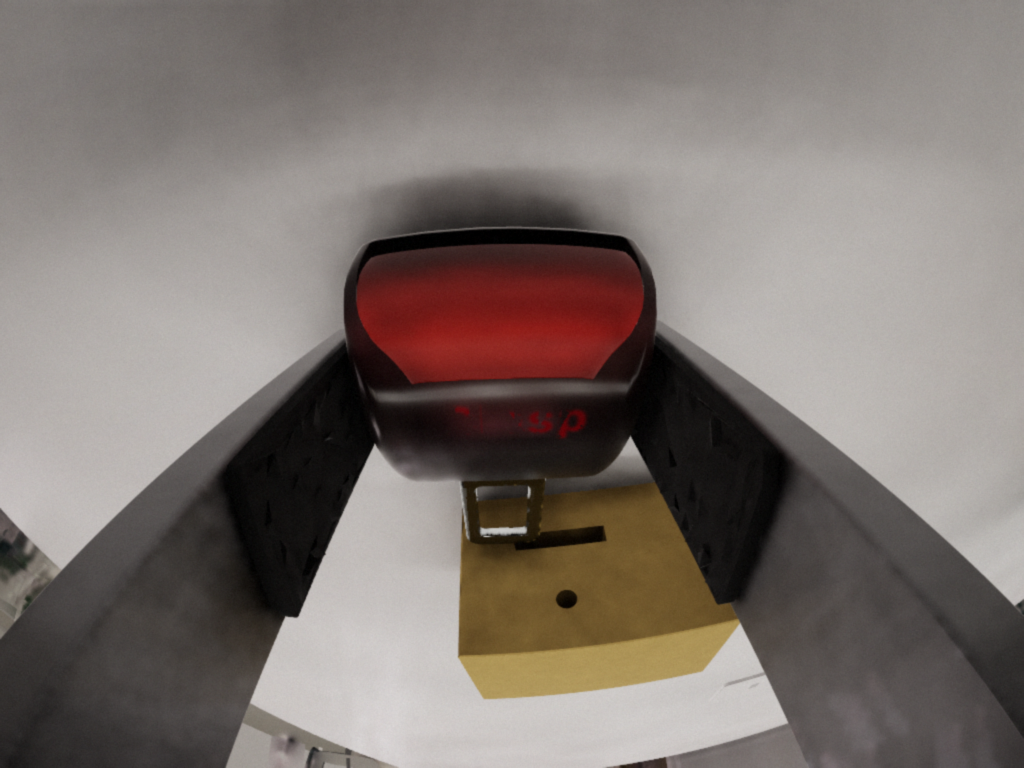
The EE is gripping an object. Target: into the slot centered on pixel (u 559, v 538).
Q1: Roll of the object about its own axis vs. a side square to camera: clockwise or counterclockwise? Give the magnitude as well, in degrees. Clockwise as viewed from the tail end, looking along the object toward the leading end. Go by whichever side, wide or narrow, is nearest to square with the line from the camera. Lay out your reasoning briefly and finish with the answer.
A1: Across its leading end, its midline runs from [471, 541] to [535, 539]
Square to the camera, that would run from [471, 540] to [535, 539]
So it's rolled about 1° counterclockwise
Final answer: 1° counterclockwise

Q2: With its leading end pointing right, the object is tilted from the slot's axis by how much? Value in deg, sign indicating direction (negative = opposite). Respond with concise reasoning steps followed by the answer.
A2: Leading end at [503, 540]
50 mm back along its center line: [501, 418]
If it were straight, that would be at [478, 409]
The difference has a component of 22.3 px right
At about 4.8 px/mm, that's 22.3 / 4.8 = 4.6 mm
Its tail end leans asin(4.6 / 50) = 5° that way, so its leading end points left
Final answer: -5

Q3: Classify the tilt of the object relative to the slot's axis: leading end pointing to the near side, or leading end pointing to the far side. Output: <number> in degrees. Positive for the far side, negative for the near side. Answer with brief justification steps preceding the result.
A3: If it were straight, the object would be seen about 34° from end-on
It's seen about 30° from end-on
Its tail end leans 34 - 30 = 4° to the near side, so its leading end points to the far side
Final answer: 4

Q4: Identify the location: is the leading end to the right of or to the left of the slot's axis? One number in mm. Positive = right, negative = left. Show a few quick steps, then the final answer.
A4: Leading end at [503, 540], slot at [559, 538]
Gap along the axis ≈ 1.5 mm
Pushed straight in, it lands at [504, 543]
Its miss has a component of 55.5 px left
Scale that way ≈ 3.48 px/mm
Offset = 55.5 / 3.48 = 15.9 mm
Final answer: -15.9

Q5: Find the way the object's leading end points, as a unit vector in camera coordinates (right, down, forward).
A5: [-0.01, 0.75, 0.66]

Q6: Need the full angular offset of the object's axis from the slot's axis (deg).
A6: 7
